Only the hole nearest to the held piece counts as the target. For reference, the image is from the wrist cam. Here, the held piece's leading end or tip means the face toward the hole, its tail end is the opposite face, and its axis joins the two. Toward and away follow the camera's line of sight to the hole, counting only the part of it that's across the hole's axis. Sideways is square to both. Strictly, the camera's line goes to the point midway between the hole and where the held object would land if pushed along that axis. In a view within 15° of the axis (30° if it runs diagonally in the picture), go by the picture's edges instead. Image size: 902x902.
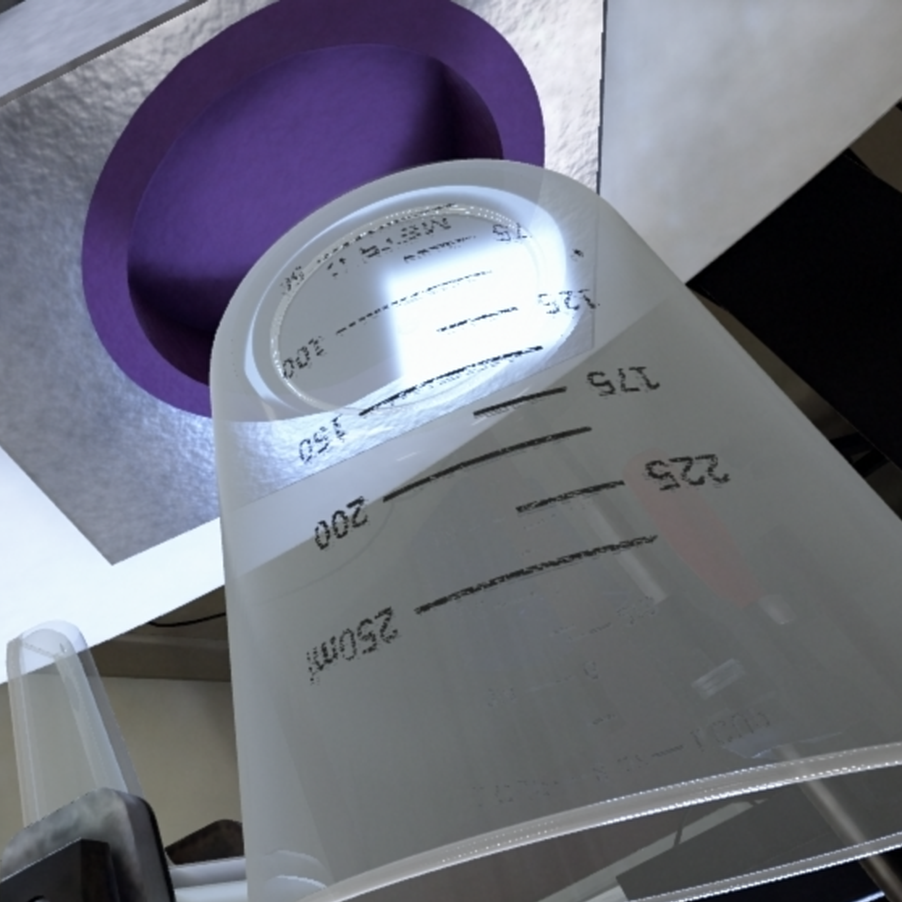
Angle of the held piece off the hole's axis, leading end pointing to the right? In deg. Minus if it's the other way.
9
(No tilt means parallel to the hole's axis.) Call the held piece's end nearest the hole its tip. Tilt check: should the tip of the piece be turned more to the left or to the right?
left
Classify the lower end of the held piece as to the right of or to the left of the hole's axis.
Right
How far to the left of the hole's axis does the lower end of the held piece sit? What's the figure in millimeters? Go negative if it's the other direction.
-5.7
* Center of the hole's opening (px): (319, 249)
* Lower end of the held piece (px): (405, 321)
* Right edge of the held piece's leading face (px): (591, 225)
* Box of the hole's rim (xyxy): [127, 43, 503, 394]
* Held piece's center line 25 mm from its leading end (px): (452, 437)
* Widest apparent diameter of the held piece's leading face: 393 px
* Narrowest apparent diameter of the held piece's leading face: 256 px
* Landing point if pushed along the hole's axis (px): (347, 234)
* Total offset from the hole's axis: 5.8 mm
